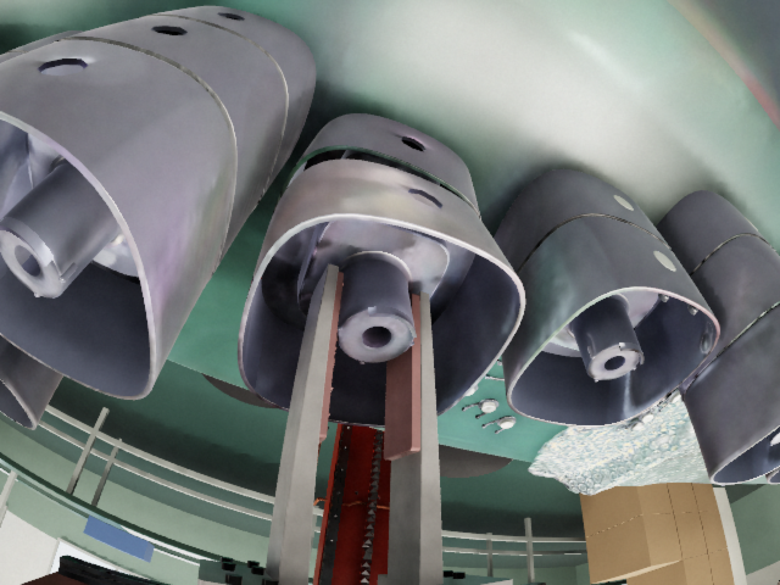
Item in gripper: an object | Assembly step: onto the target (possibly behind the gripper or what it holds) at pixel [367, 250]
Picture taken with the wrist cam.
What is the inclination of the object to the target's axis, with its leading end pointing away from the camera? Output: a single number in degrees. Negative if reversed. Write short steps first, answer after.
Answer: Leading end at [367, 268]
30 mm back along its center line: [374, 320]
If it were straight, that would be at [357, 325]
The difference has a component of 6.8 px towards the camera
At about 2.09 px/mm, that's 6.8 / 2.09 = 3.3 mm
Its back end leans asin(3.3 / 30) = 6° that way, so its leading end points away from the camera
So: +6
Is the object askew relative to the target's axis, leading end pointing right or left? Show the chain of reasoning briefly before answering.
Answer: Leading end at [367, 268]
30 mm back along its center line: [374, 320]
If it were straight, that would be at [357, 325]
The difference has a component of 15.7 px right
At about 3.09 px/mm, that's 15.7 / 3.09 = 5.1 mm
Its back end leans asin(5.1 / 30) = 10° that way, so its leading end points left
So: Left
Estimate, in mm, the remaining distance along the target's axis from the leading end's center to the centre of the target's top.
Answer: 10.1 mm
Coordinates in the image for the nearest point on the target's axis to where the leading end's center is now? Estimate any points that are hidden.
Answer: [364, 266]
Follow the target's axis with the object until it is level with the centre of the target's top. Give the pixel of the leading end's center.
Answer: [370, 252]
